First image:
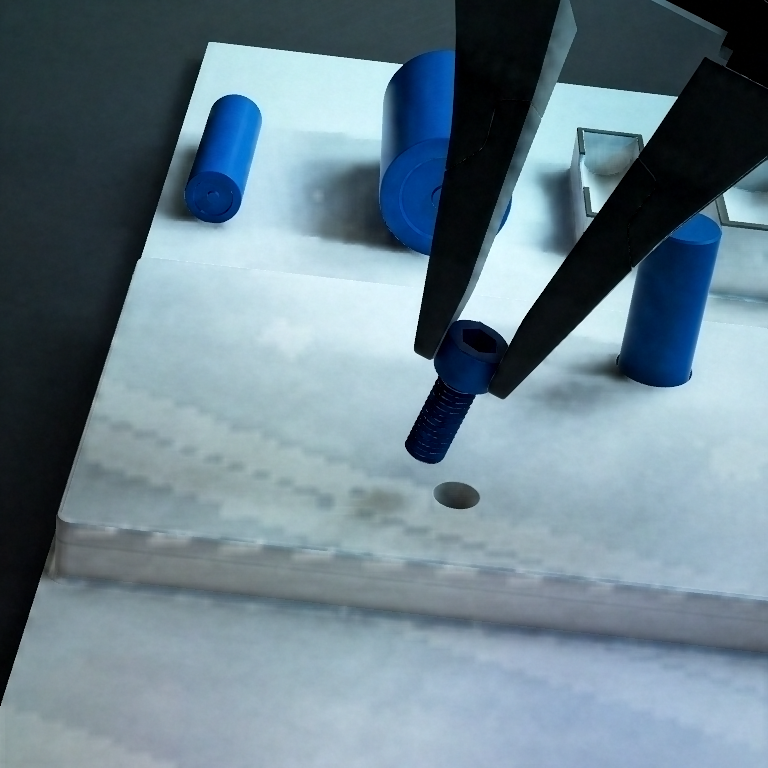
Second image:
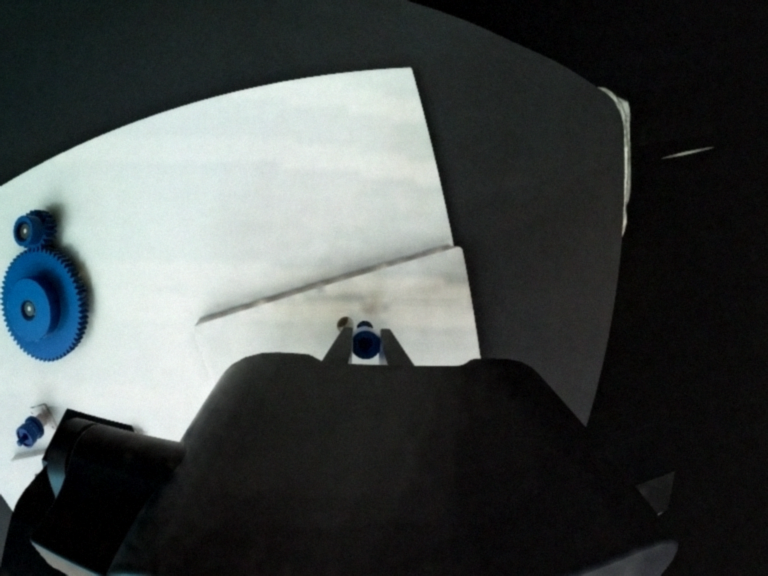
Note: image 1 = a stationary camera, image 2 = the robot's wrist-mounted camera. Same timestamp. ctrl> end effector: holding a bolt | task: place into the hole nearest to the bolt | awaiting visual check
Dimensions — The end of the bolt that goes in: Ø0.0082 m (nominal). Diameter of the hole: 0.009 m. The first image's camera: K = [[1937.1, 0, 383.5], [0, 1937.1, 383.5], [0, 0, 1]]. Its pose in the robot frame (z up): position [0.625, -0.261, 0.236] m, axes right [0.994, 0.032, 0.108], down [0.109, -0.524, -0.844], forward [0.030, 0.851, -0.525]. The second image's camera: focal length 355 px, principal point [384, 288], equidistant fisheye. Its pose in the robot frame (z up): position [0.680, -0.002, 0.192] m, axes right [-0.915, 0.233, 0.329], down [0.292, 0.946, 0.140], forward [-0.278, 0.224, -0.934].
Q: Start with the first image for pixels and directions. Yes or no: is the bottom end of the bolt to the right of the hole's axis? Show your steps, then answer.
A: Leading end at [423, 451], hole at [456, 494]
Gap along the axis ≈ 7.8 mm
Pushed straight in, it lands at [419, 484]
Its miss has a component of 38.4 px to the left
Scale that way ≈ 5.09 px/mm
Offset = 38.4 / 5.09 = 7.5 mm
Answer: No
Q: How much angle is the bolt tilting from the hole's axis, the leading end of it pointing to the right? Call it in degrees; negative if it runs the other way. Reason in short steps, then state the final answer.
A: Leading end at [423, 451]
20 mm back along its center line: [462, 375]
If it were straight, that would be at [436, 364]
The difference has a component of 27.8 px to the right
At about 5.28 px/mm, that's 27.8 / 5.28 = 5.3 mm
Its rear end leans asin(5.3 / 20) = 15° that way, so its leading end points to the left
Answer: -15
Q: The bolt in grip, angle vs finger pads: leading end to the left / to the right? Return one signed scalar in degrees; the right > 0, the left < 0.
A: -1
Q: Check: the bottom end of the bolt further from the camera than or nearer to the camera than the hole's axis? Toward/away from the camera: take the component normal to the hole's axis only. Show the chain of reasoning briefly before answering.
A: The first image: leading end at [423, 451], hole at [456, 494]
The second image: leading end at [364, 328], hole at [345, 325]
Let g be the gap along the axis, d the offset away from the first image's camera, and s the offset to the right in the first image
s ≈ -7.5 mm
In the first image it looks 7.3 mm out along the axis: 0.82 g + 0.57 d + 0.01 s = 7.3
In the second image it looks 7.6 mm out along the axis: 0.33 g + 0.81 d - 0.48 s = 7.6
Solving: g = 7.8 mm, d = 1.8 mm
Answer: Further
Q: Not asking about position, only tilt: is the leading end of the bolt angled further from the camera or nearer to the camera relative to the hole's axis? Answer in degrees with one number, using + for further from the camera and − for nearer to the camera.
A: +4
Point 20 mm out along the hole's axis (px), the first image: [469, 409]
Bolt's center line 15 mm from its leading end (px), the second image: [364, 336]
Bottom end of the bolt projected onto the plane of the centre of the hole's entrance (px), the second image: [360, 324]
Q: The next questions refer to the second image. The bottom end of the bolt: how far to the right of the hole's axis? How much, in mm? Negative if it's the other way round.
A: +7.7
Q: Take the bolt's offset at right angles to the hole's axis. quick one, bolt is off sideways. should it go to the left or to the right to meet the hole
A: to the left
